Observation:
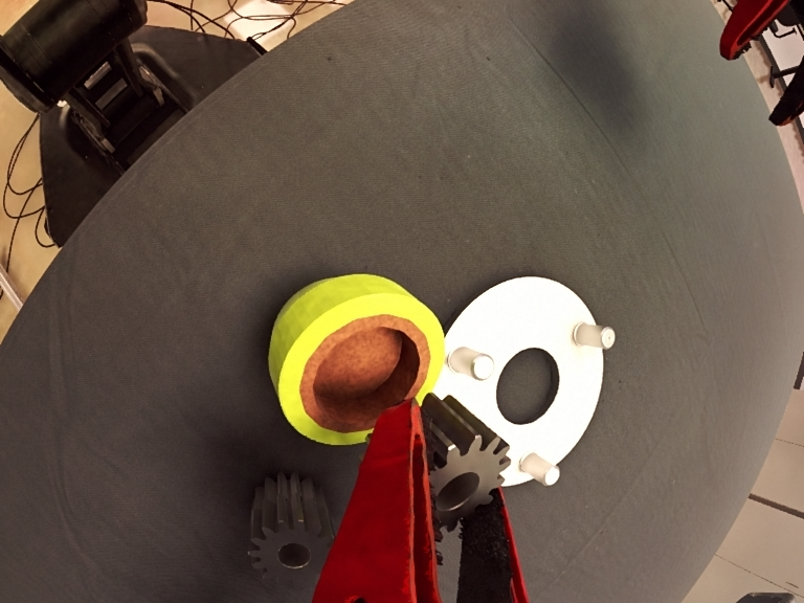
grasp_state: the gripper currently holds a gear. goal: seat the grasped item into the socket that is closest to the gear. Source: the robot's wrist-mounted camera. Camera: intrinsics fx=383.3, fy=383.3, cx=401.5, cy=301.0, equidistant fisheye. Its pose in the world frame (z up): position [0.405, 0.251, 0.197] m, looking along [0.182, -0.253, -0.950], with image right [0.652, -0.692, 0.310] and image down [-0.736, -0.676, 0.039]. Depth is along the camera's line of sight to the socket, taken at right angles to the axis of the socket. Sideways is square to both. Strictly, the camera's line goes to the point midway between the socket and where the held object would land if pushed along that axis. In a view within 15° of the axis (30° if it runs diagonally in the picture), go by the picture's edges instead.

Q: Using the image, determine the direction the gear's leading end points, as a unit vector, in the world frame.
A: [0.08, 0.33, -0.94]

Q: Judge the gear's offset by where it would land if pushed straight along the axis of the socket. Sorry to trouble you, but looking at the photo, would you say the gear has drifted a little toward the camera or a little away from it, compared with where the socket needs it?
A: away

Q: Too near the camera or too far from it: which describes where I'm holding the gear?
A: Too far from it.

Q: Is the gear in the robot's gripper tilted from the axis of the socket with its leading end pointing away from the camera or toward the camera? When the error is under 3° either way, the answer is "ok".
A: Away

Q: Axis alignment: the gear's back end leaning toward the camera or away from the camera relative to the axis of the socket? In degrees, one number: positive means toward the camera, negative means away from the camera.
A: 4.9

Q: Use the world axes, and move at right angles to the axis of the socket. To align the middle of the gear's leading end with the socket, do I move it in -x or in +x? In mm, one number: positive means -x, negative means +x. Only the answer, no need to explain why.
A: -2.6

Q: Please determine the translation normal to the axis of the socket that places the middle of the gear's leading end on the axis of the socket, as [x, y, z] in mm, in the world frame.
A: [2.6, 10.0, 4.7]

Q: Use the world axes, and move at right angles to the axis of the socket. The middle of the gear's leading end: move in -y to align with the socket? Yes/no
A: No
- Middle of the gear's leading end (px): [416, 444]
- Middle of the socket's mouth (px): [369, 378]
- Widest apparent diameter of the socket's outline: 116 px
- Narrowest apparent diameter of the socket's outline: 85 px
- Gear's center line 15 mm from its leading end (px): [439, 471]
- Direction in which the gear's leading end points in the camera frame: [-0.47, -0.32, 0.83]
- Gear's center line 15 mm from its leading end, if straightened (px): [439, 474]
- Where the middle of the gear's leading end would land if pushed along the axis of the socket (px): [380, 396]
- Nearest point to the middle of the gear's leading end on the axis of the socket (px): [405, 427]
